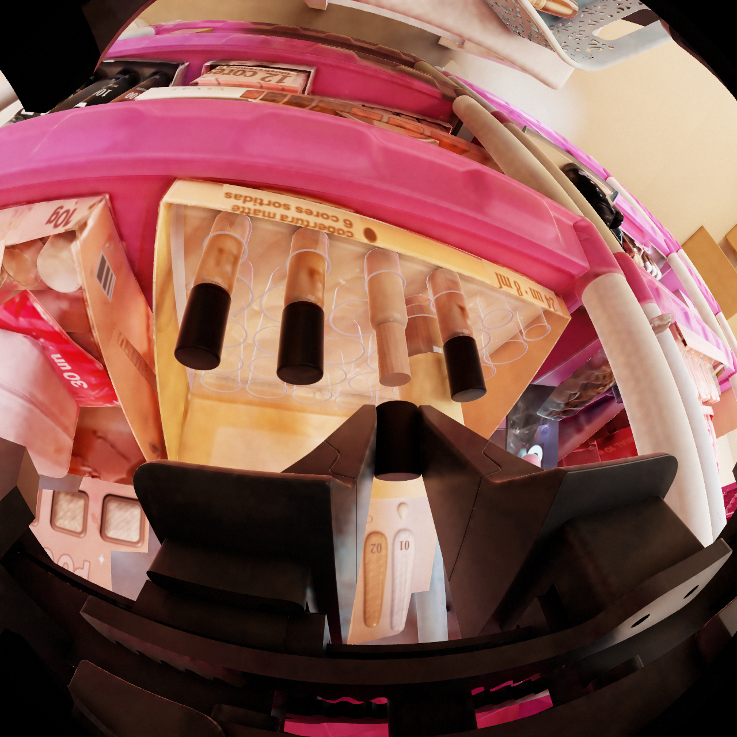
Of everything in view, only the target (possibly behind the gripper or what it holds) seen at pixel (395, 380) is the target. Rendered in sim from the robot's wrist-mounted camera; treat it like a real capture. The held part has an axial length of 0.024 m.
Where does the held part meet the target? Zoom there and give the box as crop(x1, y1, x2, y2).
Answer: crop(320, 340, 480, 500)
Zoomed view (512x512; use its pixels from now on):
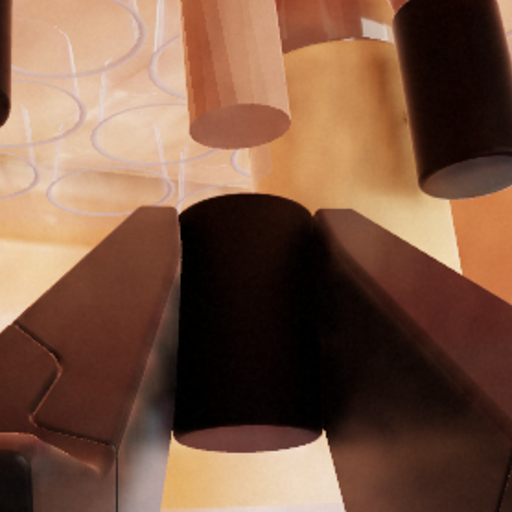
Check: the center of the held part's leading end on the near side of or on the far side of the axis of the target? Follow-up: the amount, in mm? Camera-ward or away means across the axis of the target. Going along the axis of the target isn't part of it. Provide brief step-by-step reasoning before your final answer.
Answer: Leading end at (244,219), target at (239,127)
Gap along the axis ≈ 9.4 mm
Pushed straight on, it lands at (236,139)
Its miss has a component of 11.8 px to the far side
Scale that way ≈ 3.96 px/mm
Offset = 11.8 / 3.96 = 3.0 mm
Answer: 3.0 mm to the far side
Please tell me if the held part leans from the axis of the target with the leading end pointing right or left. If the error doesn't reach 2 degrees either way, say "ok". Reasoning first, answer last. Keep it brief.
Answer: Leading end at (244,219)
20 mm back along its center line: (248,404)
If it were straight, that would be at (261,406)
The difference has a component of 13.1 px left
At about 10.11 px/mm, that's 13.1 / 10.11 = 1.3 mm
Its tail end leans asin(1.3 / 20) = 4° that way, so its leading end points right
Answer: Right
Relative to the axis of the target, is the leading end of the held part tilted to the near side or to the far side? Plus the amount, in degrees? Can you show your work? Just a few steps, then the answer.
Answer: Leading end at (244,219)
20 mm back along its center line: (248,404)
If it were straight, that would be at (261,406)
The difference has a component of 2.0 px to the near side
At about 1.82 px/mm, that's 2.0 / 1.82 = 1.1 mm
Its tail end leans asin(1.1 / 20) = 3° that way, so its leading end points to the far side
Answer: 3 degrees to the far side
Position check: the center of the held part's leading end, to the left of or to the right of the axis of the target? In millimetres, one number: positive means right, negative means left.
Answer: -0.5
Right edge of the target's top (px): (291,122)
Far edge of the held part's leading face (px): (246,246)
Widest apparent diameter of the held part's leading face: 138 px
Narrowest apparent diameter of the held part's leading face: 56 px
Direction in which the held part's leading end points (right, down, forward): [0.01, -0.86, 0.51]
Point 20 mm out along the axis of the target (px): (257,308)
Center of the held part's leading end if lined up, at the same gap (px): (248,209)
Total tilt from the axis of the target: 5 degrees
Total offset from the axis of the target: 3.0 mm
